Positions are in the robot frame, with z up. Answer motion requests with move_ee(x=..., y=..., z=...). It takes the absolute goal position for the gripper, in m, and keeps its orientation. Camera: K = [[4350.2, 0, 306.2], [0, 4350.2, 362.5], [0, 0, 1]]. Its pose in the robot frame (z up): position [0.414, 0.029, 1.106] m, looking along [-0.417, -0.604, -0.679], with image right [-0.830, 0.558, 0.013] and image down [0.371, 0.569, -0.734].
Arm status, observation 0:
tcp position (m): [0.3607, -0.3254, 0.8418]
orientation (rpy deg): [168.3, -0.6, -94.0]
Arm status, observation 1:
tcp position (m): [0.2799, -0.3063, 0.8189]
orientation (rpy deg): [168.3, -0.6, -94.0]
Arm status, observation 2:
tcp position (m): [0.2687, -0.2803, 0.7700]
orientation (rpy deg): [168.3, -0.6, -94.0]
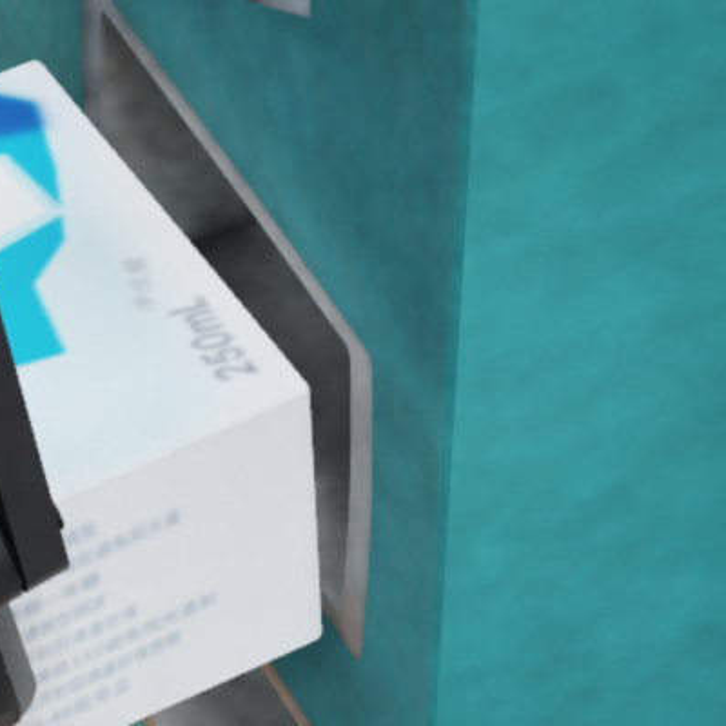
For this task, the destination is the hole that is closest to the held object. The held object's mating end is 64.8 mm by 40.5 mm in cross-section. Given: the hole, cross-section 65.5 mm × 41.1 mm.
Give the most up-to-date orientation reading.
[168.3, -0.6, -94.0]
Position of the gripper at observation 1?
[0.2799, -0.3063, 0.8189]
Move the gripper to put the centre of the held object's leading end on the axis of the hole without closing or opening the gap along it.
move_ee(x=0.2685, y=-0.2821, z=0.7715)
